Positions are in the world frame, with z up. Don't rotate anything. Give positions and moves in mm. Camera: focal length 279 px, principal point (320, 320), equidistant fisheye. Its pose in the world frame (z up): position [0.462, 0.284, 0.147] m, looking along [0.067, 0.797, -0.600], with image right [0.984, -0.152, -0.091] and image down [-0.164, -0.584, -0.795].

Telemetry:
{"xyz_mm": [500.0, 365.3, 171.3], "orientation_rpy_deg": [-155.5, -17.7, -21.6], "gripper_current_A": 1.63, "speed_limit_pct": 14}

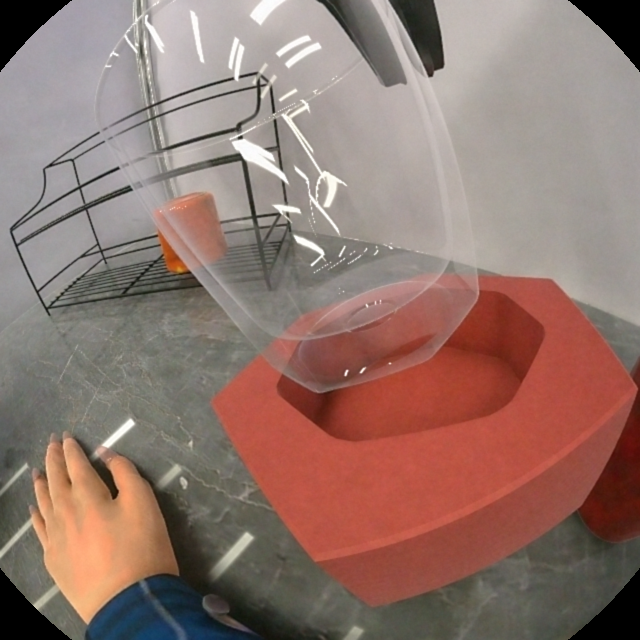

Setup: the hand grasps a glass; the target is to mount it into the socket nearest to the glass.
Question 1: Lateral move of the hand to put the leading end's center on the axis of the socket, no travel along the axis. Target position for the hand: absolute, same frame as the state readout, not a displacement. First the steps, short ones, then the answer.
Now at [500.0, 365.3, 171.3]
Move by [6.7, -7.1, 3.7]
x: 500.0 + 6.7 = 506.7
y: 365.3 - 7.1 = 358.2
z: 171.3 + 3.7 = 175.0
Answer: [506.7, 358.2, 175.0]
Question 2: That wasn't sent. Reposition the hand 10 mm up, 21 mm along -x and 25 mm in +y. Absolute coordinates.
[479.0, 390.3, 181.3]
